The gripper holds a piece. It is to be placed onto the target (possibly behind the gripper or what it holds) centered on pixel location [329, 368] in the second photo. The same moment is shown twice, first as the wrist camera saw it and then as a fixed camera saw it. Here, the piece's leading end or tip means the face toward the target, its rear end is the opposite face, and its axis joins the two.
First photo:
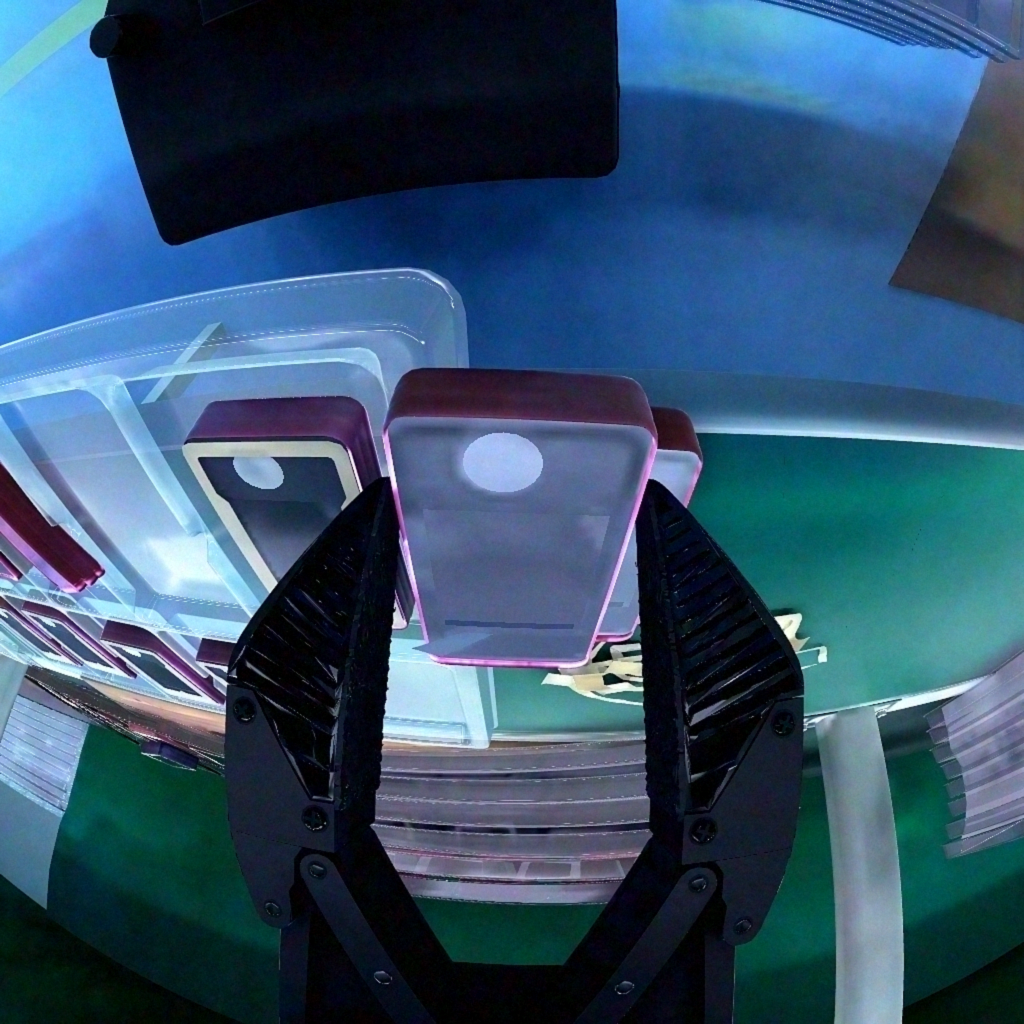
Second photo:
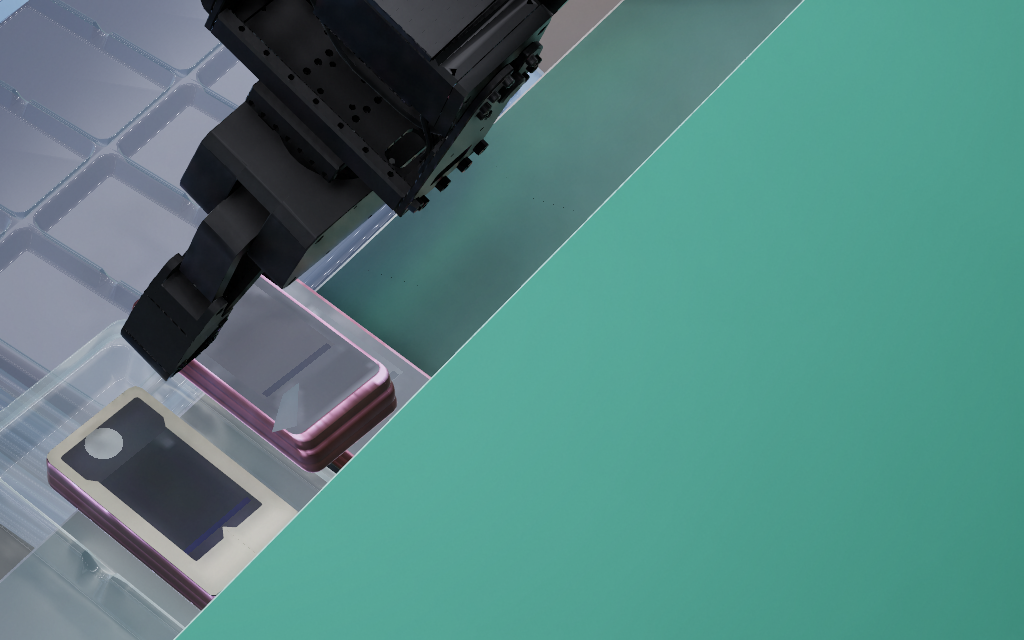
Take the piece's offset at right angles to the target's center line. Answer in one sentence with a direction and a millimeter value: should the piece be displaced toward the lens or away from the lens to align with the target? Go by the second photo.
It should be displaced 3 mm away from the lens.
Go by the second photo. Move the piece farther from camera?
Yes
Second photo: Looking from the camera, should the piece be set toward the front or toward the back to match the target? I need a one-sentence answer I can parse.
It should be set toward the back.
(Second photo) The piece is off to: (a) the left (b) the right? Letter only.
a
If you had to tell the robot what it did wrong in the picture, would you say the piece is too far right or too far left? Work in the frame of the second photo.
I'd say it's too far left.
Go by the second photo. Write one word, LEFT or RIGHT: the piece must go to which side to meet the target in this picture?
RIGHT
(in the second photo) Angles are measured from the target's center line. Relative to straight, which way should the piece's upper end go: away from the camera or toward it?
Its upper end should go toward the camera.
